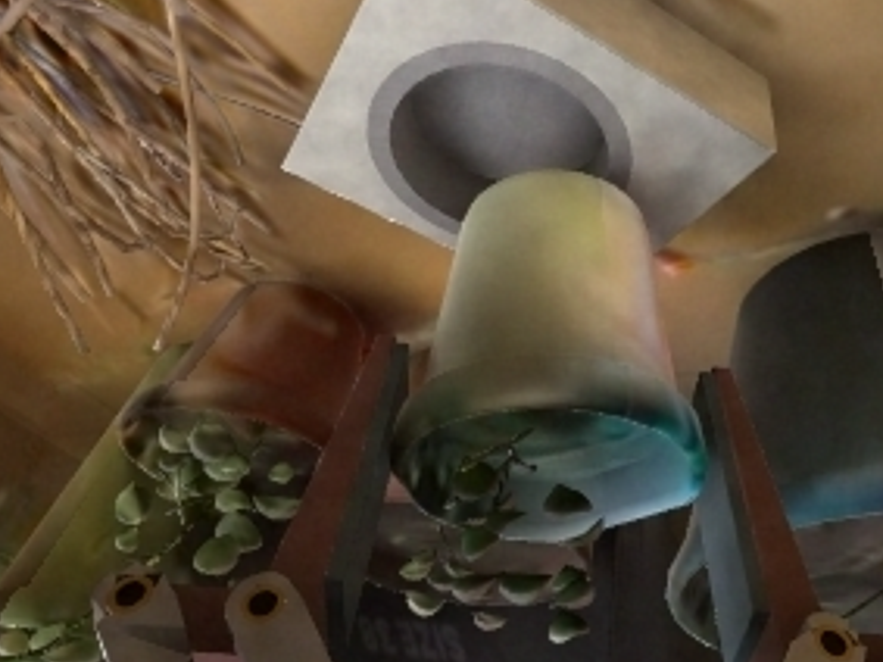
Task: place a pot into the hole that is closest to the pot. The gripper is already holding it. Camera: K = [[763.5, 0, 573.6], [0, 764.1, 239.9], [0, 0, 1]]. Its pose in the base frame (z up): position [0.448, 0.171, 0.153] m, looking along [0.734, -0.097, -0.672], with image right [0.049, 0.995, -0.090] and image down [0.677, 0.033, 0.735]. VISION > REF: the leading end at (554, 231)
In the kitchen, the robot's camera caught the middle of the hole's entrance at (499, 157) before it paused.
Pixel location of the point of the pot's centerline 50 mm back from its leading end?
(550, 390)
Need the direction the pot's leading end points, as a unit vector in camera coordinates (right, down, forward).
[0.00, -0.74, 0.67]
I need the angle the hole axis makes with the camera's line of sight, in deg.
43 degrees
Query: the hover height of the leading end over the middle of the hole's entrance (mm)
3.9 mm
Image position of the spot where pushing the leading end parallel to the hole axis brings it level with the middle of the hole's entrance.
(556, 220)
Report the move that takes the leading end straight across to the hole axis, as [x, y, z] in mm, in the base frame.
[-23.0, -13.3, 0.0]
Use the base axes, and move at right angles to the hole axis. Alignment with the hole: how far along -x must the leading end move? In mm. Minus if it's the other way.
+23.0
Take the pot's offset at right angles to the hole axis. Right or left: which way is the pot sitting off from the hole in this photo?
right
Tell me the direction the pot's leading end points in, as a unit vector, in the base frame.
[-0.01, -0.09, -1.00]
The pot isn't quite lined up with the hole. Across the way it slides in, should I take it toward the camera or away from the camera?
toward
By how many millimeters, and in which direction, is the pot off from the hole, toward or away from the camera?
19.4 mm away from the camera
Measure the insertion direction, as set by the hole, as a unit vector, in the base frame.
[0.00, 0.00, -1.00]
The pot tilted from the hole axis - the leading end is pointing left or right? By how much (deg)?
left, 5 degrees
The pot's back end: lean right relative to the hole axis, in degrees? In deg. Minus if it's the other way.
+5
